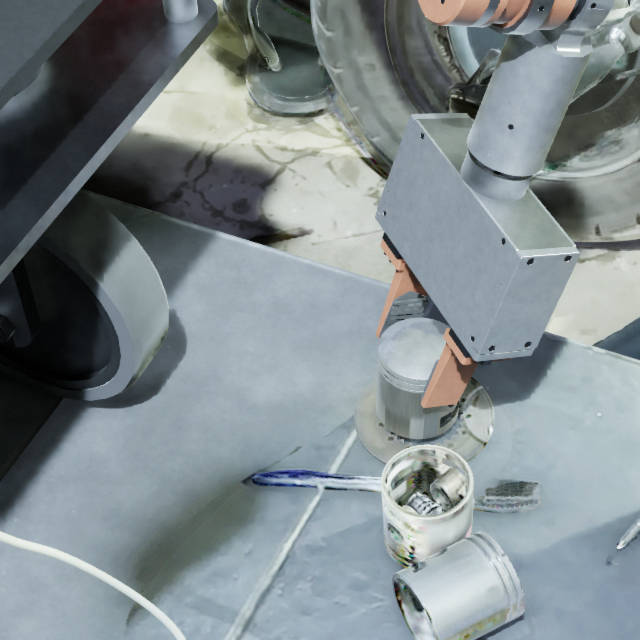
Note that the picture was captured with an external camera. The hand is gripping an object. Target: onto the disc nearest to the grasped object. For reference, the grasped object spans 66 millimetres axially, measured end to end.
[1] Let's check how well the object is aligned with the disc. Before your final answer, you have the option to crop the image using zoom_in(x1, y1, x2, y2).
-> zoom_in(270, 330, 520, 580)
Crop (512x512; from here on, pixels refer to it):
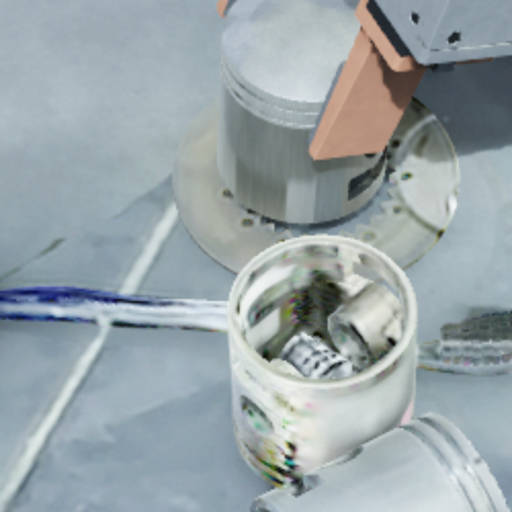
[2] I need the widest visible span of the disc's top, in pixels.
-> 287
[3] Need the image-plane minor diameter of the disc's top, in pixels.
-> 223
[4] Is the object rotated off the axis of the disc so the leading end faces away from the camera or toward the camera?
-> toward
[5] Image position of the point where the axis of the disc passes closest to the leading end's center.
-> (315, 164)
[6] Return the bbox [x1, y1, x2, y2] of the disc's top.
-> [173, 67, 459, 291]
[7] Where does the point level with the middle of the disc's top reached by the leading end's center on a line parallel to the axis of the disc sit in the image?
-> (301, 170)
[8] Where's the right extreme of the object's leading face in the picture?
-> (385, 161)
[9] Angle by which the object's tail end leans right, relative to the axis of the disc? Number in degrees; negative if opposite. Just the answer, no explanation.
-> +3
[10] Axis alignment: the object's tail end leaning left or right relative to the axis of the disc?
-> right
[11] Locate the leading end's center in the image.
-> (301, 159)
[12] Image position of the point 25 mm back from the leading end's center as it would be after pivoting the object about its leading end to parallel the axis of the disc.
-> (300, 111)
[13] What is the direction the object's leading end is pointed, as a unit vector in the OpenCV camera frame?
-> [0.00, 0.70, 0.71]
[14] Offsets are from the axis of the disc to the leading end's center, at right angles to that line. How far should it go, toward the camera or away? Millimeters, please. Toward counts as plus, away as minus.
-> +2.3 mm
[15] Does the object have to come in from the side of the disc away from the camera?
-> Yes
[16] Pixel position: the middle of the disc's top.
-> (315, 175)
